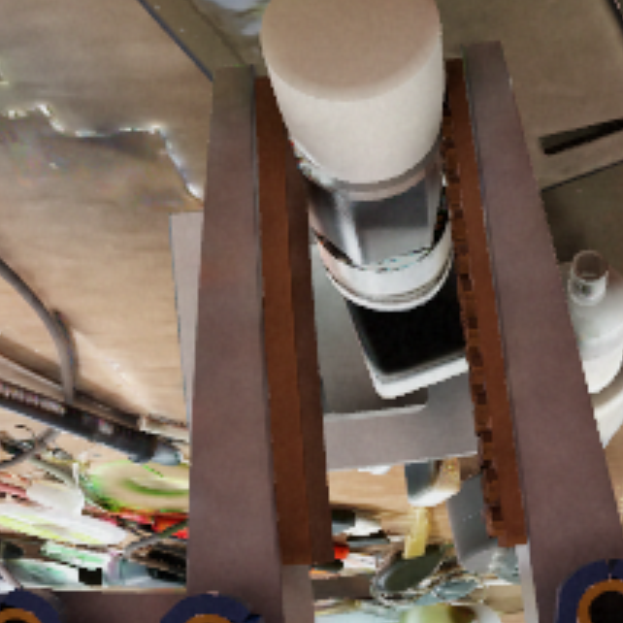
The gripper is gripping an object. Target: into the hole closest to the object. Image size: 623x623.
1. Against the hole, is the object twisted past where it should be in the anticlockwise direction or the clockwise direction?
anticlockwise
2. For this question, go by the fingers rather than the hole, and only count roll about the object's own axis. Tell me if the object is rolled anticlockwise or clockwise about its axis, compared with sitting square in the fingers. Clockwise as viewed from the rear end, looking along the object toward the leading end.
Anticlockwise
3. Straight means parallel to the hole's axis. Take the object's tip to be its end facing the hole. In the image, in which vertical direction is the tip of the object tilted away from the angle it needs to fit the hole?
Down
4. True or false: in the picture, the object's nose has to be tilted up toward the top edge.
True
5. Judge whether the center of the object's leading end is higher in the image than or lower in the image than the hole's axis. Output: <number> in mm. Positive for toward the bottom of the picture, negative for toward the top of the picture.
-2
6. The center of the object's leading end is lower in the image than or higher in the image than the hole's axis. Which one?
Higher
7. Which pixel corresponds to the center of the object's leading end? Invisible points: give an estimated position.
(409, 313)
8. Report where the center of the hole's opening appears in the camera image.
(353, 329)
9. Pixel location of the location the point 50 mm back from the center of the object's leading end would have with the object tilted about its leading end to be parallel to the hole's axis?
(388, 289)
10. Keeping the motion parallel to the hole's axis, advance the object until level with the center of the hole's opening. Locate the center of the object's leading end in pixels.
(410, 316)
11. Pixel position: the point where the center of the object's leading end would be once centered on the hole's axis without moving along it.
(349, 327)
